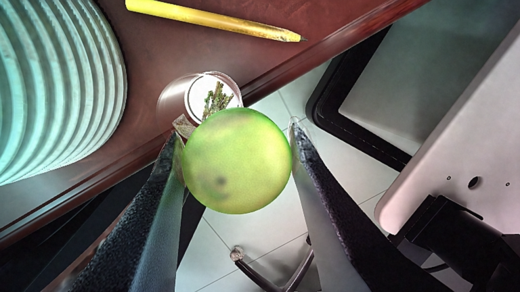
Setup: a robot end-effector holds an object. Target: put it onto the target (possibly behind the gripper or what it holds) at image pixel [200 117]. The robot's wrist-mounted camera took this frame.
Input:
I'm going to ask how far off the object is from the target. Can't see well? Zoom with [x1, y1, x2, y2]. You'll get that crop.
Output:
[110, 12, 390, 292]
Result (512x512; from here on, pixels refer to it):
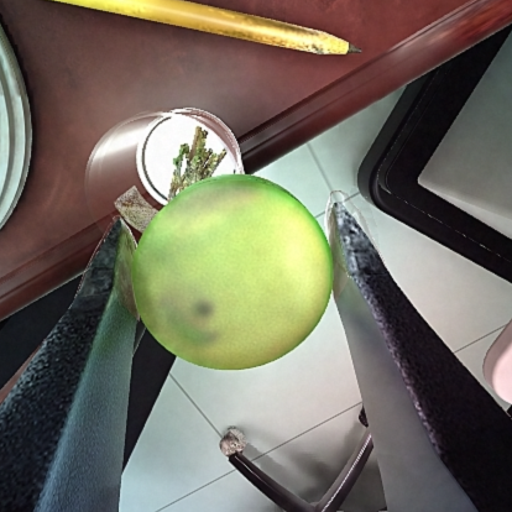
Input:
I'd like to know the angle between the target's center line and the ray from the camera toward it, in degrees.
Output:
14
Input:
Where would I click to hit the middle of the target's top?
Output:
(165, 192)
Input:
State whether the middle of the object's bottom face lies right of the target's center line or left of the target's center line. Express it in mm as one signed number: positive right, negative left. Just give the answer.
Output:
23.2
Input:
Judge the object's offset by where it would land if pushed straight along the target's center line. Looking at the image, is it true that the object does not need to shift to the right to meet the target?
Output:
Yes
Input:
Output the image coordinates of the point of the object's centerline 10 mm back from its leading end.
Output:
(236, 272)
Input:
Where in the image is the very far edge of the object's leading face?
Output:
(218, 338)
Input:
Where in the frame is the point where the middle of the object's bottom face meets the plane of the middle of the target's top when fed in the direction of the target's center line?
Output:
(234, 248)
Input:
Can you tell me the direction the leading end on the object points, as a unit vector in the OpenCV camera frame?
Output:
[-0.12, -0.26, 0.96]
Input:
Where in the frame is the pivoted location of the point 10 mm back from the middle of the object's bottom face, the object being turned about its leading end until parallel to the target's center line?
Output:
(236, 274)
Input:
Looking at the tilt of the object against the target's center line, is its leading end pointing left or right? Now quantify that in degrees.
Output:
1° right
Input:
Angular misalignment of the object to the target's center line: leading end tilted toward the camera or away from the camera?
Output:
Away
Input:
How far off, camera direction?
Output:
13.1 mm too far from the camera.
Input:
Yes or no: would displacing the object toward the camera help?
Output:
Yes
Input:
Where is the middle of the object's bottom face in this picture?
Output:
(235, 261)
